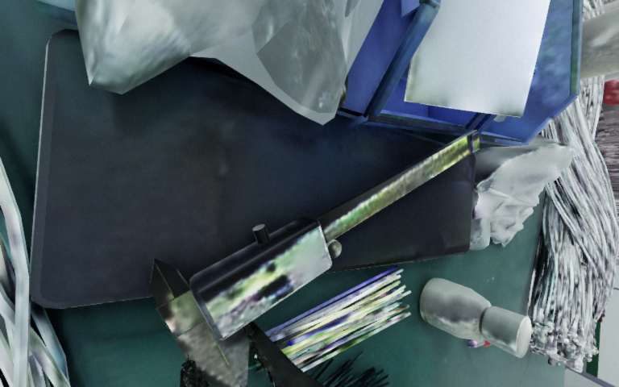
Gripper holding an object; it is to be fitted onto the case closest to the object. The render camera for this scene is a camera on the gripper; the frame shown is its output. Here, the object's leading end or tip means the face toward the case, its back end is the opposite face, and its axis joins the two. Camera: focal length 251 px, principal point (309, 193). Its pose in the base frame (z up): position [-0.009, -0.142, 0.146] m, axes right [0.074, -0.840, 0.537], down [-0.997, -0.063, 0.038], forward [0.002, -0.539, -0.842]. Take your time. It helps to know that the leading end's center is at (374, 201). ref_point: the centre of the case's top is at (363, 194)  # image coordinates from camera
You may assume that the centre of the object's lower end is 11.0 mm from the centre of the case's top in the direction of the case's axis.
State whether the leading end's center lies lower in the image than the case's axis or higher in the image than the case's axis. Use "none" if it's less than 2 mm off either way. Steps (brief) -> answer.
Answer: Leading end at (374, 201), case at (363, 194)
Gap along the axis ≈ 11.0 mm
Pushed straight on, it lands at (362, 200)
Its miss has a component of 6.4 px down in the image
Scale that way ≈ 1.5 px/mm
Offset = 6.4 / 1.5 = 4.3 mm
Answer: lower

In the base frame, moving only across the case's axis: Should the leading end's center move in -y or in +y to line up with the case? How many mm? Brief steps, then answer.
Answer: Move down in the image ≈ -4.3 mm, along [-1.00, 0.00, 0.00]
Move away from the camera ≈ 0.4 mm, along [0.00, -1.00, 0.00]
y: -4.3 × 0.0 + 0.4 × -1.0 = -0.4 mm
Answer: -y, 0.4 mm

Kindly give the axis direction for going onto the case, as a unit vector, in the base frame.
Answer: [0.00, 0.00, -1.00]

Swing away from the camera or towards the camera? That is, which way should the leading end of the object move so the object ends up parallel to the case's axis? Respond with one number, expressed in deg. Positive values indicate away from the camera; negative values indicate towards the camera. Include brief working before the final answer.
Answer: Leading end at (374, 201)
10 mm back along its center line: (387, 204)
If it were straight, that would be at (387, 202)
The difference has a component of 0.2 px towards the camera
At about 1.13 px/mm, that's 0.2 / 1.13 = 0.2 mm
Its back end leans asin(0.2 / 10) = 1° that way, so its leading end points away from the camera
Answer: -1

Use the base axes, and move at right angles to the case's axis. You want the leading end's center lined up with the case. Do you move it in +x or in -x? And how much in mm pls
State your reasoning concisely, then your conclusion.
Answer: Move down in the image ≈ -4.3 mm, along [-1.00, 0.00, 0.00]
Move away from the camera ≈ 0.4 mm, along [0.00, -1.00, 0.00]
x: -4.3 × -1.0 + 0.4 × 0.0 = 4.3 mm
Answer: +x, 4.3 mm

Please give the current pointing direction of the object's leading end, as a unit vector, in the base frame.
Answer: [0.09, -0.01, -1.00]
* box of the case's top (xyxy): [26, 19, 478, 314]
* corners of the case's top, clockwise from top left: (49, 19), (478, 153), (470, 254), (26, 314)
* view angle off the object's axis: 47°
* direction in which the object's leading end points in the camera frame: [-0.52, -0.13, 0.85]
